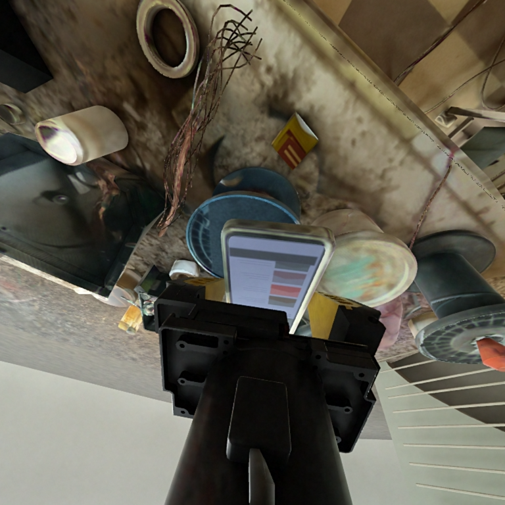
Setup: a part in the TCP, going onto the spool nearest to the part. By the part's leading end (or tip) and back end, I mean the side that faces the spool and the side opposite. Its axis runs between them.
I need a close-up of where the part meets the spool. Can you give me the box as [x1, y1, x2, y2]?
[120, 120, 380, 380]
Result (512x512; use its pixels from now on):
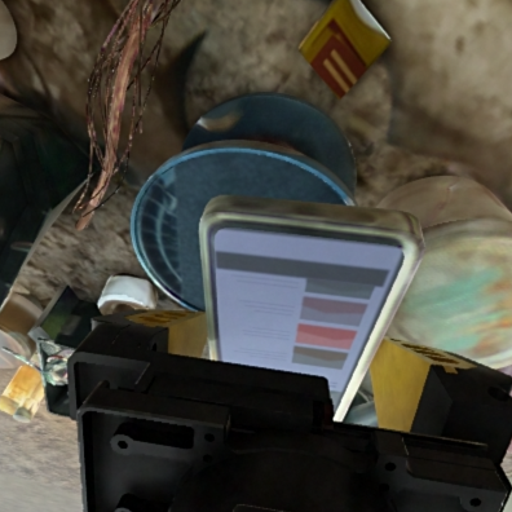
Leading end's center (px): (288, 333)
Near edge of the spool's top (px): (255, 150)
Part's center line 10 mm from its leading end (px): (286, 350)
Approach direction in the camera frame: [0.12, -0.68, 0.73]
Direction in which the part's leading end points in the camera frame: [0.14, -0.72, 0.68]
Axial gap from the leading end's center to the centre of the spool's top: 40.4 mm
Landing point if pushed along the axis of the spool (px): (293, 277)
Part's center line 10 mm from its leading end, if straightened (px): (287, 349)
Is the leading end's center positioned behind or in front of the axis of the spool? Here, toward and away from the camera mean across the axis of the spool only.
Behind
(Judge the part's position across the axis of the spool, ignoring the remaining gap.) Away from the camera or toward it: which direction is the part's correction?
Toward the camera.
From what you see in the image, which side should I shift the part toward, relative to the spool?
The left
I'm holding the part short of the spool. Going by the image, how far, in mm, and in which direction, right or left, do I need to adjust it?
28.8 mm, left
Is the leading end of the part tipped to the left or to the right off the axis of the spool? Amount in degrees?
Right, 1 deg
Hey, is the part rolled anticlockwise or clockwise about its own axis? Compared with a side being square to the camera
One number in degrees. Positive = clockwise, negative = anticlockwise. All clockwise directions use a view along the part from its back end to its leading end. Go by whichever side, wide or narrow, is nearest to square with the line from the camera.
2
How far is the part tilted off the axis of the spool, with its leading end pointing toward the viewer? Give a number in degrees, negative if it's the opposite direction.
4
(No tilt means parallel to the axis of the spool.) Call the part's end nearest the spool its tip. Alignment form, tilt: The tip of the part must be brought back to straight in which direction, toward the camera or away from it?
The tip must be brought back 4° away from the camera.
